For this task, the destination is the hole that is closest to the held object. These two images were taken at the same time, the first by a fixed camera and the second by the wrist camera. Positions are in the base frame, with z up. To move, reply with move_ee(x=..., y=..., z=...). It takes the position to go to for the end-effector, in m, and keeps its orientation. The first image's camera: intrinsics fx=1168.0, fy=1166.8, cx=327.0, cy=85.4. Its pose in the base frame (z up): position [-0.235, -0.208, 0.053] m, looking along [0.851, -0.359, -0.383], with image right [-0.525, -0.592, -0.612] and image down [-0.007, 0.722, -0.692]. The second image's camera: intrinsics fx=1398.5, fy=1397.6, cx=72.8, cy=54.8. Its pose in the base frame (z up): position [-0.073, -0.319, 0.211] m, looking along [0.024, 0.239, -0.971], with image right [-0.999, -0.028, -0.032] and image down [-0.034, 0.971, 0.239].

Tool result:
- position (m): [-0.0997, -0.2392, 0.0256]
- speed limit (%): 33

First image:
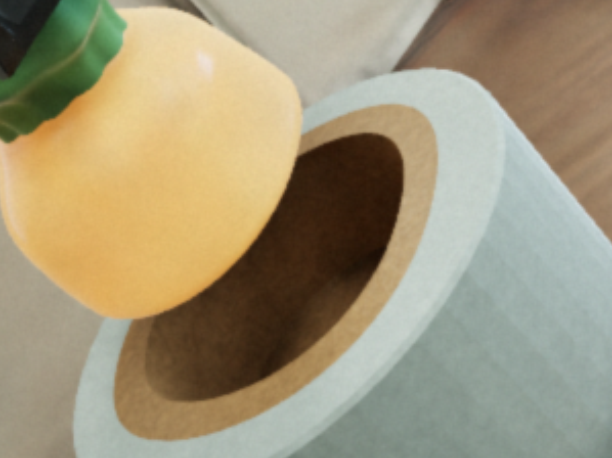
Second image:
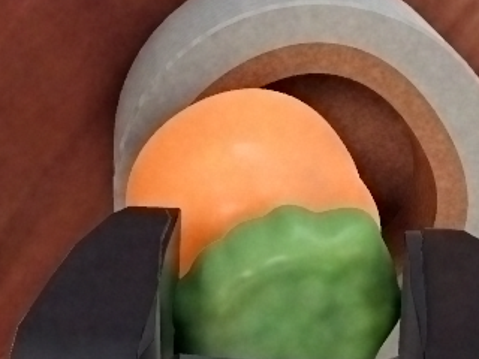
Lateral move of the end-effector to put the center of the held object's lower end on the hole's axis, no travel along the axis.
move_ee(x=-0.1119, y=-0.2372, z=0.0256)
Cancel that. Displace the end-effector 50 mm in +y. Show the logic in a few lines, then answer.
Now at [-0.0997, -0.2392, 0.0256]
Move by [0.0000, 0.0500, 0.0000]
x: -0.0997 + 0.0000 = -0.0997
y: -0.2392 + 0.0500 = -0.1892
z: 0.0256 + 0.0000 = 0.0256
=> move_ee(x=-0.0997, y=-0.1892, z=0.0256)
